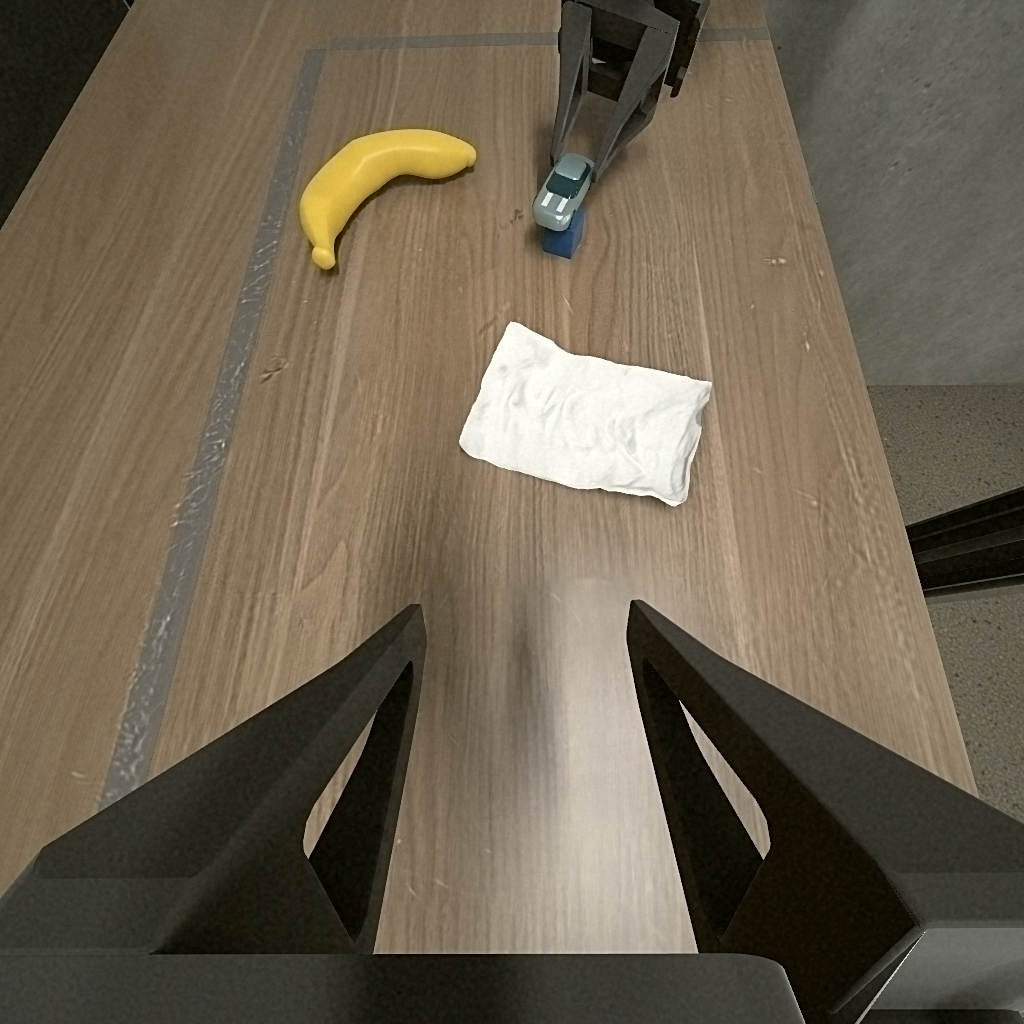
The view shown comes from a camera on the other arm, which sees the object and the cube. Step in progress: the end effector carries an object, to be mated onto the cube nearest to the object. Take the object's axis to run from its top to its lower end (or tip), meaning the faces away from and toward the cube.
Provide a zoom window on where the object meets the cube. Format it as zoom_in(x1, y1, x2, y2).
zoom_in(520, 160, 620, 260)
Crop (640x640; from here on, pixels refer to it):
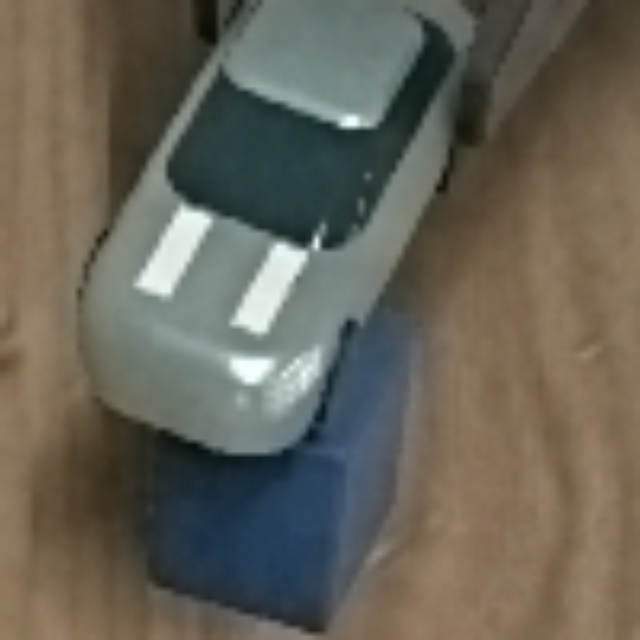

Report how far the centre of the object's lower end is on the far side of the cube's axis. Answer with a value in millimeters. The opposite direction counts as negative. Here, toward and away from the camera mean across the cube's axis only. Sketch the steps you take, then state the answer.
Lower end at (273, 255), cube at (287, 358)
Gap along the axis ≈ 3.5 mm
Pushed straight on, it lands at (271, 284)
Its miss has a component of 72.9 px farther from the camera
Scale that way ≈ 5.8 px/mm
Offset = 72.9 / 5.8 = 12.6 mm
Final answer: 12.6

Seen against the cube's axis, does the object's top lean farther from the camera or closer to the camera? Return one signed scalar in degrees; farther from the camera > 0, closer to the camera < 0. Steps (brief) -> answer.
If it were straight, the object would be seen about 55° from end-on
It's seen about 54° from end-on
Its top leans 55 - 54 = 1° closer to the camera, so its lower end points farther from the camera
Final answer: -1

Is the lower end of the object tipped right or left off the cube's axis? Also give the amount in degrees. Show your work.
Lower end at (273, 255)
20 mm back along its center line: (303, 84)
If it were straight, that would be at (287, 79)
The difference has a component of 16.6 px right
At about 8.63 px/mm, that's 16.6 / 8.63 = 1.9 mm
Its top leans asin(1.9 / 20) = 5° that way, so its lower end points left
Final answer: 5° left

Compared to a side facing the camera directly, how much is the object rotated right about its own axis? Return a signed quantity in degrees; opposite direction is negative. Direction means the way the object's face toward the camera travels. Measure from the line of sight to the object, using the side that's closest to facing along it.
-14
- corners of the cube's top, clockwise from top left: (228, 262), (423, 315), (348, 458), (150, 402)
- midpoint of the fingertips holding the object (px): (335, 65)
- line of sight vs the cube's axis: 54°
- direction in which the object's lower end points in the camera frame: [-0.06, 0.28, 0.96]
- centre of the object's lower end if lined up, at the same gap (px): (290, 329)
